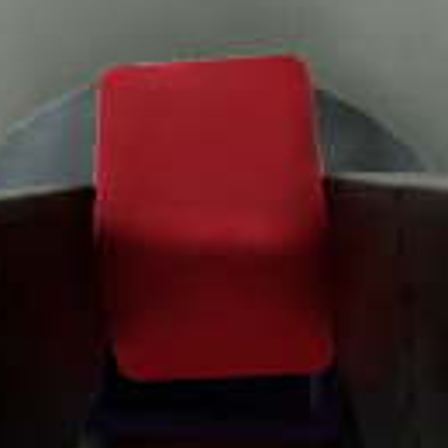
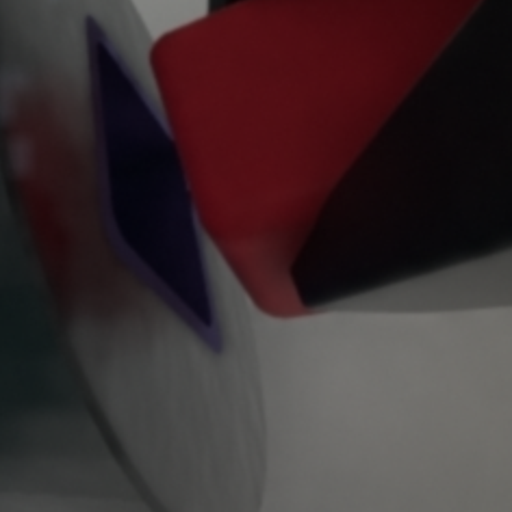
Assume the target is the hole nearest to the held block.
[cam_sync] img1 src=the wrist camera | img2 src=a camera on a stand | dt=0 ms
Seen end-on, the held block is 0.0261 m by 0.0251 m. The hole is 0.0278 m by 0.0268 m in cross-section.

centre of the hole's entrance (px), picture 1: [206, 299]
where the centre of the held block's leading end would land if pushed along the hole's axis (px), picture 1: [221, 304]
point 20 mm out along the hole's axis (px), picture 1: [207, 206]
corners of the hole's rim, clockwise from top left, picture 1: [106, 195], [309, 203], [322, 420], [89, 409]

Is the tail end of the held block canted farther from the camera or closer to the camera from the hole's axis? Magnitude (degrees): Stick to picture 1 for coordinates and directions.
farther, 2.8°

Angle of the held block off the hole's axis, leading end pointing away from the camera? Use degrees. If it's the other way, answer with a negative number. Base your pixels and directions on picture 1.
-2.8
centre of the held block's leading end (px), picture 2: [201, 182]
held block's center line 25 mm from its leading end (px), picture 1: [206, 148]
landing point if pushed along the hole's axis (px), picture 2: [155, 194]

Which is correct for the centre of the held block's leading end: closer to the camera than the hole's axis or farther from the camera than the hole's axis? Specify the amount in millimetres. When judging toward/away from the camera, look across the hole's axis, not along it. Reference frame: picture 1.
0 mm
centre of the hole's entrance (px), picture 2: [154, 182]
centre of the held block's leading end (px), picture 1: [221, 282]
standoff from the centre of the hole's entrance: 5 mm

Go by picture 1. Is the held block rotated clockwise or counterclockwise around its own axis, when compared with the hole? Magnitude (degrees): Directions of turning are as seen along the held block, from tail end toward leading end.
counterclockwise, 3.0°
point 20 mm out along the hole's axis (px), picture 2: [363, 129]

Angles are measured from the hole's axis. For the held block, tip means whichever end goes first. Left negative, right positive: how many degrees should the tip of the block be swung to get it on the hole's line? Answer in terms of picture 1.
-4.8°

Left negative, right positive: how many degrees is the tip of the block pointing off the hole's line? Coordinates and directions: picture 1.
4.8°
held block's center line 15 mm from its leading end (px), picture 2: [365, 136]

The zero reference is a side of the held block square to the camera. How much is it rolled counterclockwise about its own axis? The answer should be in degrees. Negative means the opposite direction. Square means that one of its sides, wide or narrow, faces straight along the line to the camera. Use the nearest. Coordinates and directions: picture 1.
-3.1

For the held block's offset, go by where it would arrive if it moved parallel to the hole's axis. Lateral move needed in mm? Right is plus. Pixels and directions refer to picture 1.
-2 mm

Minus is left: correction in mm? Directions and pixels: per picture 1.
-2 mm
